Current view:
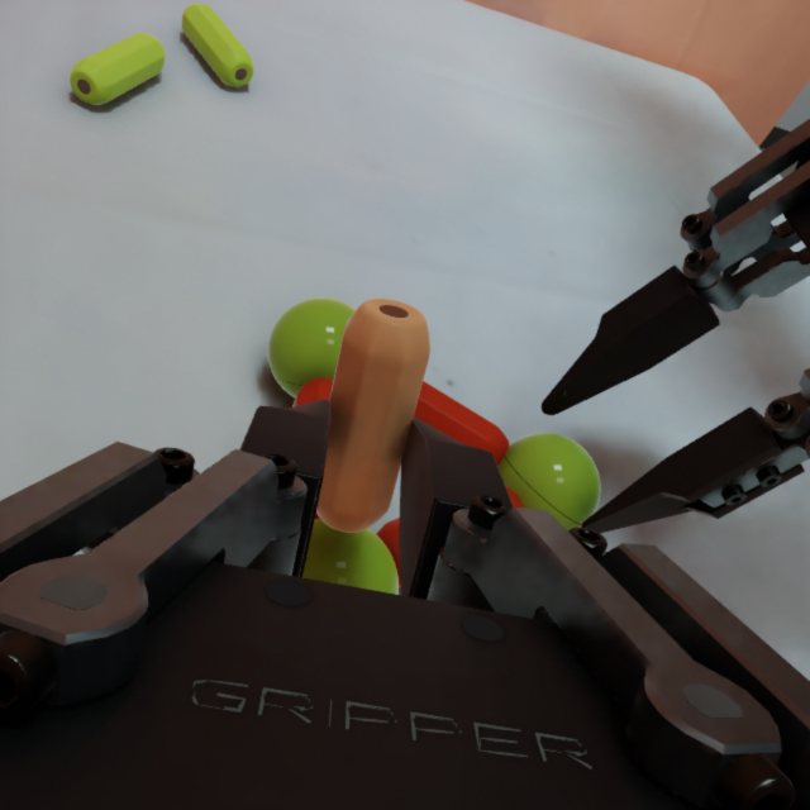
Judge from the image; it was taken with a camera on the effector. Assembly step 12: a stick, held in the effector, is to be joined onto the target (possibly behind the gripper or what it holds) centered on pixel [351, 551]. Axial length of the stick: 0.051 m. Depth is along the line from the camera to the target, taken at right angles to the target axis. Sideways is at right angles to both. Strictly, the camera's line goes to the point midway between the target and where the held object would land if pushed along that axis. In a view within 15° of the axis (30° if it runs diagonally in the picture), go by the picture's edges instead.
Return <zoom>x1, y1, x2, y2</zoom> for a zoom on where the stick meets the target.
<zoom>170, 270, 600, 700</zoom>
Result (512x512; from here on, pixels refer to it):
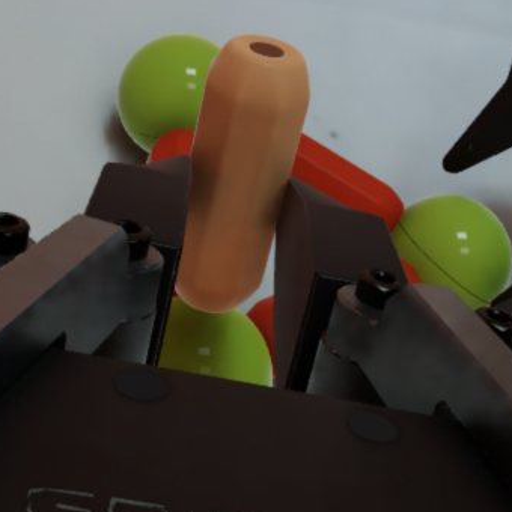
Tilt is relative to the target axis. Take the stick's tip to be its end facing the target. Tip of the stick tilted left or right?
Right
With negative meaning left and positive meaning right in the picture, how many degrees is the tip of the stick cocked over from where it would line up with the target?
13°
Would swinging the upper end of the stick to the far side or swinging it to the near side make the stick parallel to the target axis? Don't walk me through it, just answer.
Near side
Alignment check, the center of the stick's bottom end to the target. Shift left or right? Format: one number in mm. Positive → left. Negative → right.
-5.2
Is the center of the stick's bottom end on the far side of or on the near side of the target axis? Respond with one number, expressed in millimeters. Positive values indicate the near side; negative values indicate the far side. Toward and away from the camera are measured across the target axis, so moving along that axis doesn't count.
+2.4
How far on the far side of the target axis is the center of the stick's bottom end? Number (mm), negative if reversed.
-2.4
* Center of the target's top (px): [216, 335]
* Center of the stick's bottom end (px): [209, 293]
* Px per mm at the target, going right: 5.0
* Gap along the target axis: 13.7 mm
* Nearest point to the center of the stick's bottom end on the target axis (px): [237, 298]
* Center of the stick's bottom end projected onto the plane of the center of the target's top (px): [188, 330]
